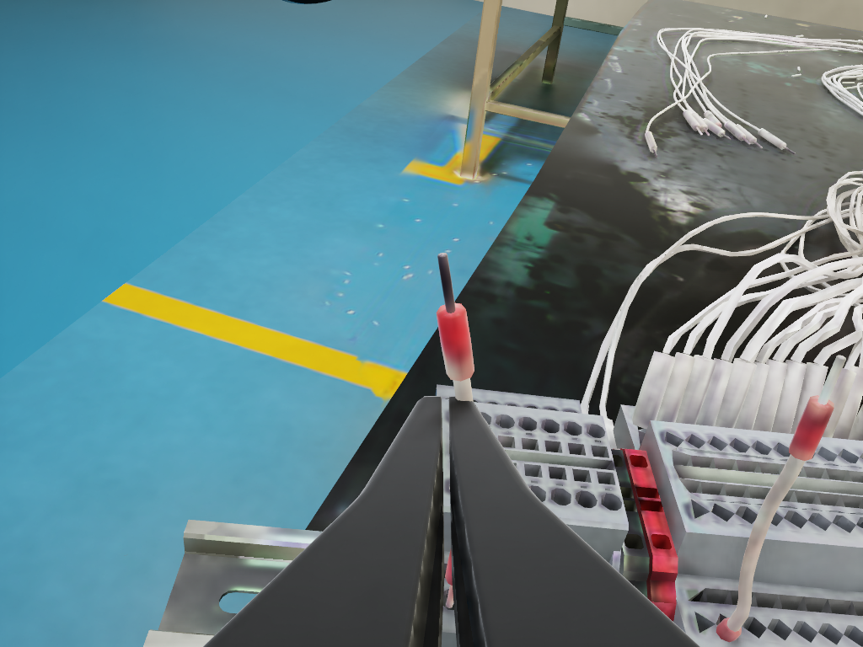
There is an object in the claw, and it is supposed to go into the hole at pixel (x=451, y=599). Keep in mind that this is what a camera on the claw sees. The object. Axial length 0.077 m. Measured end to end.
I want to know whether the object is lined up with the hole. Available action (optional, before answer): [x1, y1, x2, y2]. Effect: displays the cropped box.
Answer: [380, 477, 550, 647]
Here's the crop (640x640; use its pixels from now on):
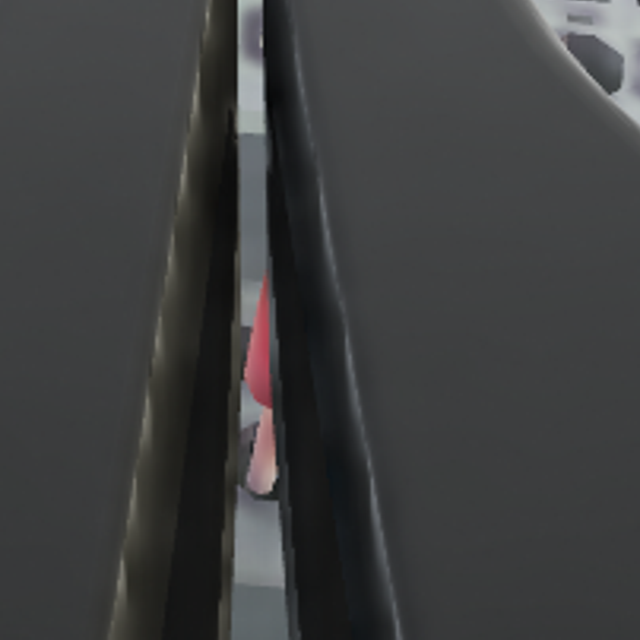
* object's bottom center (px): (263, 483)
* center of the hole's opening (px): (266, 462)
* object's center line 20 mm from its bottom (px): (251, 229)
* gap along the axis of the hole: 1 mm
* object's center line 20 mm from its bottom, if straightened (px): (316, 205)
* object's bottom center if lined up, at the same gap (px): (270, 443)
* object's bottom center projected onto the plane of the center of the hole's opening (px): (259, 502)

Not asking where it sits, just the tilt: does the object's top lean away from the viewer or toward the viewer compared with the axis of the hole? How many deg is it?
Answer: toward, 5.7°

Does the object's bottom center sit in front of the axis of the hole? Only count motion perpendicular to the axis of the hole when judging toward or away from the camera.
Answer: yes

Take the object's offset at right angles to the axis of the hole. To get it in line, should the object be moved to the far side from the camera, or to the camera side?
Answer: To the far side from the camera, 2 mm.

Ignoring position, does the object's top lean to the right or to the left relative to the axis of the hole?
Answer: left
